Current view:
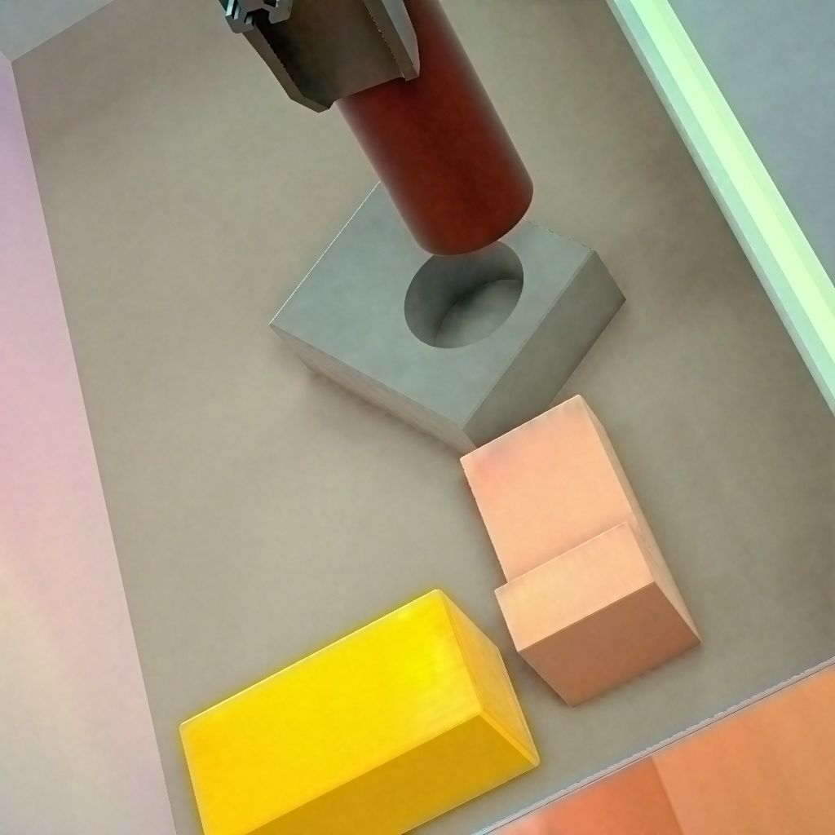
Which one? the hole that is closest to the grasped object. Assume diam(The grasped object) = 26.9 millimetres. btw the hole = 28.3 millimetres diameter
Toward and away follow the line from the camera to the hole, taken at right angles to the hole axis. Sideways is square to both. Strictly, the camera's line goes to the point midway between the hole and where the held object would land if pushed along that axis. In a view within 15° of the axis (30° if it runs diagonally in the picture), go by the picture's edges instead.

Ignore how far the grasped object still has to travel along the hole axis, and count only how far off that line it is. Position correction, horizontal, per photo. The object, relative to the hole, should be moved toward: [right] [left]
Left
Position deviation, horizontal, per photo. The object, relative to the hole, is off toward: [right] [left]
Right
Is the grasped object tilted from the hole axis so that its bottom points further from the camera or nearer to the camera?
Nearer
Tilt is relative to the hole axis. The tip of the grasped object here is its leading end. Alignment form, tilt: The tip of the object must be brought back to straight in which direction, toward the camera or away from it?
The tip must be brought back 12° away from the camera.
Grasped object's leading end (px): (474, 211)
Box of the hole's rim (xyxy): [404, 238, 523, 348]
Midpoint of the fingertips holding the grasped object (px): (372, 43)
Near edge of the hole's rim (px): (491, 333)
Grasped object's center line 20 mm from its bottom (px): (433, 138)
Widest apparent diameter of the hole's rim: 131 px
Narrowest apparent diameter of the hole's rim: 97 px
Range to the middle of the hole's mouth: 41.1 cm
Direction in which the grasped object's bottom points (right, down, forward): [0.42, 0.66, 0.63]
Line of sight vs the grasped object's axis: 56°
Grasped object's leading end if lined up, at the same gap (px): (416, 229)
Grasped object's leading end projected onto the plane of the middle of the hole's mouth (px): (519, 276)
